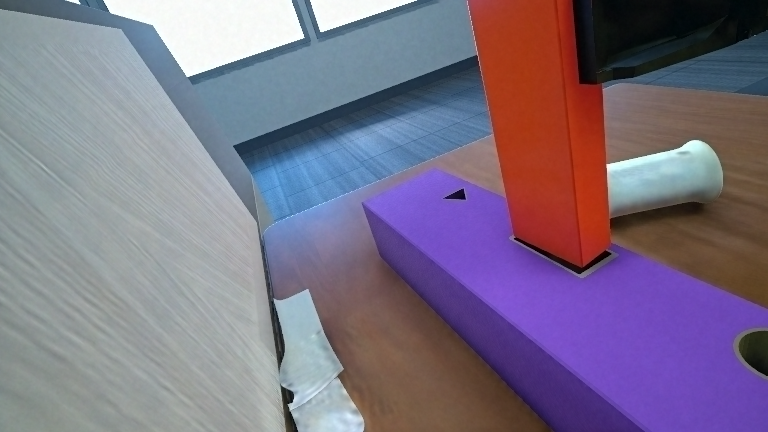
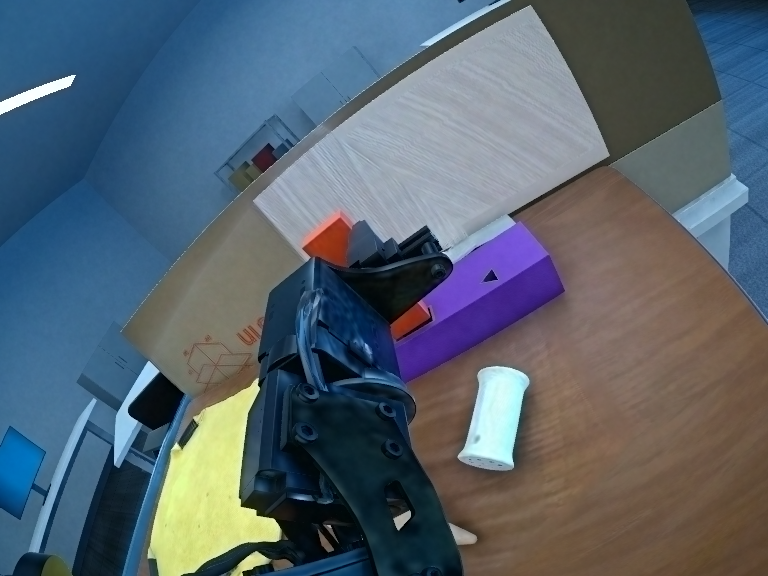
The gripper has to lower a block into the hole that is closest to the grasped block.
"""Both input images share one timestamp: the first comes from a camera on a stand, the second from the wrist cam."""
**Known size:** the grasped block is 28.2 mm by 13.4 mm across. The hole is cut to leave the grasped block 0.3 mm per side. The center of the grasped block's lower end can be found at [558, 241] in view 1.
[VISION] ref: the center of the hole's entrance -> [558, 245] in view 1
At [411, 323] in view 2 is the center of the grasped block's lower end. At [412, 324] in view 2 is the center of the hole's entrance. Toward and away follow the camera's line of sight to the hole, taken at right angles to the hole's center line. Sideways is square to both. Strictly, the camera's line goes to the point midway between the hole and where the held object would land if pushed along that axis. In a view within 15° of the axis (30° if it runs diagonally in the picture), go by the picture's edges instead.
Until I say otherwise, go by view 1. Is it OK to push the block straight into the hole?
Not yet. Turn the block 3° clockwise, as seen from its top. Then slide it straight in.
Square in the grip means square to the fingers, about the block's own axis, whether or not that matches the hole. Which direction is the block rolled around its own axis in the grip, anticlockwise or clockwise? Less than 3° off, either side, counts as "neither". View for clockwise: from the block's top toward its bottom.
neither
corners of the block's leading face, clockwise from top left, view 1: [513, 236], [539, 218], [611, 246], [582, 269]
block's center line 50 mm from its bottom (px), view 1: [539, 96]
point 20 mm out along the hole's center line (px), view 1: [554, 193]
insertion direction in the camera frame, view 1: [0.28, 0.84, 0.46]
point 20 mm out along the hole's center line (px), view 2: [395, 306]
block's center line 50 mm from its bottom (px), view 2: [363, 272]
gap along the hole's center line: 1.8 mm
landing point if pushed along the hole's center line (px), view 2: [412, 324]
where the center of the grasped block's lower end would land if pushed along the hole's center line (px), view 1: [559, 245]
